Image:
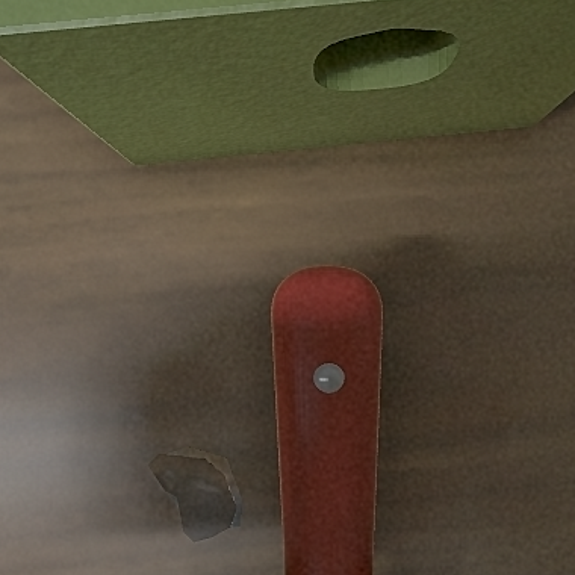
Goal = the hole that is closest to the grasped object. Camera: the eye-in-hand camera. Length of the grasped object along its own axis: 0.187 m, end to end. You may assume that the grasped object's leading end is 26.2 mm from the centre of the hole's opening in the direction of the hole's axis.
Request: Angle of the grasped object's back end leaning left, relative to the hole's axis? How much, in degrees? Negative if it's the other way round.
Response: 6

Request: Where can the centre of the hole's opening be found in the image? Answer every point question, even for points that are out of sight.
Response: [384, 63]

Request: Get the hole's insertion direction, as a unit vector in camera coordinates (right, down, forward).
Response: [-0.10, -0.98, -0.18]

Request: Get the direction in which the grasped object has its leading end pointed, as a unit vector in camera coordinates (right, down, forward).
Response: [0.00, -0.98, -0.19]

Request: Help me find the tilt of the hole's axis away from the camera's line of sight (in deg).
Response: 67 degrees

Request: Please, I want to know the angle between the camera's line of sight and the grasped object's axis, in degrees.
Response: 85 degrees

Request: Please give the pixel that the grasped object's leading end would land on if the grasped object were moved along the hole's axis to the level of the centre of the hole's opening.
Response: [306, 70]

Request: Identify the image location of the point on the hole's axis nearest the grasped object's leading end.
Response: [399, 258]
